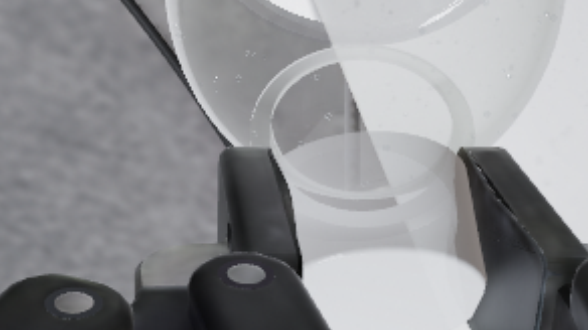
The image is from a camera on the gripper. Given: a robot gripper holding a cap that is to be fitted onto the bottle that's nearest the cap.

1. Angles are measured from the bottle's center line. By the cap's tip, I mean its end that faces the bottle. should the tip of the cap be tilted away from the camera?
yes

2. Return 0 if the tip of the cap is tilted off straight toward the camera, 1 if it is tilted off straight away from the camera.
0

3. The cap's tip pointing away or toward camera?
toward

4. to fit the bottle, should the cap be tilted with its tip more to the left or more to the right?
right
